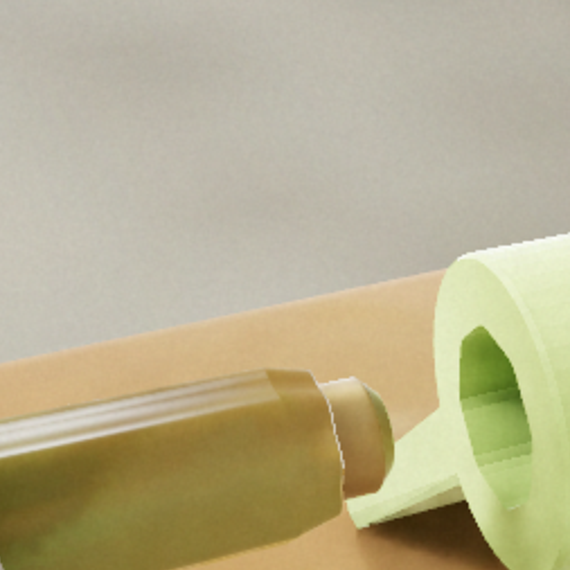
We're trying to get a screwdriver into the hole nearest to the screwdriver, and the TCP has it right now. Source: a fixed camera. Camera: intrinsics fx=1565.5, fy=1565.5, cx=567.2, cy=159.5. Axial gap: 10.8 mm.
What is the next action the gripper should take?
Move the screwdriver 1 mm down in the image and 1 mm away from the camera. Then slide it straight in.
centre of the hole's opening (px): (494, 417)
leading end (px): (380, 431)
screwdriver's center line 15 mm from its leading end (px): (207, 470)
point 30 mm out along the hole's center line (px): (156, 500)
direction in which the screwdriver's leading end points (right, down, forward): [0.89, -0.14, 0.43]
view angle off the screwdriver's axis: 73 degrees
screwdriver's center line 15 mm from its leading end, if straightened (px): (207, 472)
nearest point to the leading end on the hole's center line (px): (379, 445)
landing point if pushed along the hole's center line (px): (495, 403)
